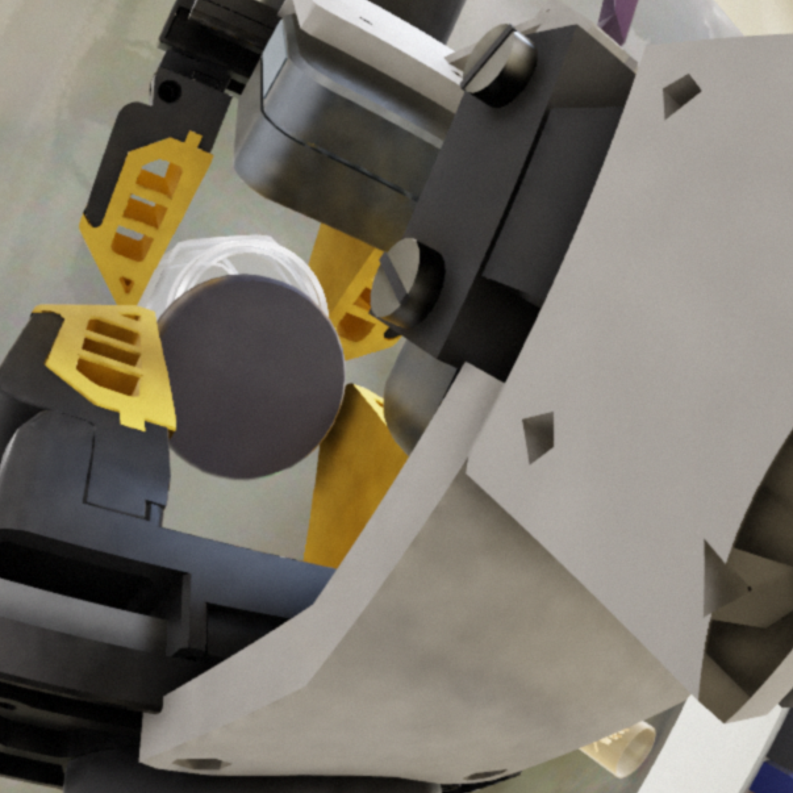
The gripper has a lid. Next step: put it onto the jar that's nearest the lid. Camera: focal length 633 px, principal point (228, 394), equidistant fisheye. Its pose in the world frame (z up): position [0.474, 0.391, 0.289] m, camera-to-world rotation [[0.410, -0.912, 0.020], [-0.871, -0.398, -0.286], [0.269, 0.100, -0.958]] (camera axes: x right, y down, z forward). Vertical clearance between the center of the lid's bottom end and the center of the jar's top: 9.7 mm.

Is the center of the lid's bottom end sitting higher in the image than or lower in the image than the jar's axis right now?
lower

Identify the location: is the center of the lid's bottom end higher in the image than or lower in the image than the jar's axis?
lower

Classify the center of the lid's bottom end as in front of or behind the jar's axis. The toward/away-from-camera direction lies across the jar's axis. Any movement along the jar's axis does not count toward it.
in front

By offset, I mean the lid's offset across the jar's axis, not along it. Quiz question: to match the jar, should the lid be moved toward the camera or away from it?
Away from it

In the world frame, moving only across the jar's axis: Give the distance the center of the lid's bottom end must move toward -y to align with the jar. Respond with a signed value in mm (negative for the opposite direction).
0.0

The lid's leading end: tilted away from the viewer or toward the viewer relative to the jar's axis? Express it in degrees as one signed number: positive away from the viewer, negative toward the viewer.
2

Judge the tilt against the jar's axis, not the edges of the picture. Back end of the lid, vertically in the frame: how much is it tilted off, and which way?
4°, down

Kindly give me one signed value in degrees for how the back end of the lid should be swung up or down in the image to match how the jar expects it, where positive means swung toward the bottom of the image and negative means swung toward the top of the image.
-4°

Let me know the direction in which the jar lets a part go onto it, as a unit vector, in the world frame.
[0.00, 0.00, -1.00]

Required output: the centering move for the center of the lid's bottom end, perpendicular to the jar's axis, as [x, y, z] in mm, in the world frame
[15.2, 0.0, 0.0]

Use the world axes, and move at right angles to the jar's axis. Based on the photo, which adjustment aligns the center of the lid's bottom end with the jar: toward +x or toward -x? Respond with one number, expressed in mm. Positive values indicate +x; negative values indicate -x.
15.2

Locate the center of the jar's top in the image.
(254, 320)

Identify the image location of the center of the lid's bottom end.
(241, 375)

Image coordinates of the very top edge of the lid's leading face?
(253, 274)

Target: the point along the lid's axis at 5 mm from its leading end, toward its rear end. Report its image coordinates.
(246, 378)

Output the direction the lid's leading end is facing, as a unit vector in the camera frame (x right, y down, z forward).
[-0.23, -0.17, 0.96]

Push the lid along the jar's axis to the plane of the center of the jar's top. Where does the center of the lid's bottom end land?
(230, 373)

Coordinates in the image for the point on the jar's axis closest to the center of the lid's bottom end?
(266, 320)
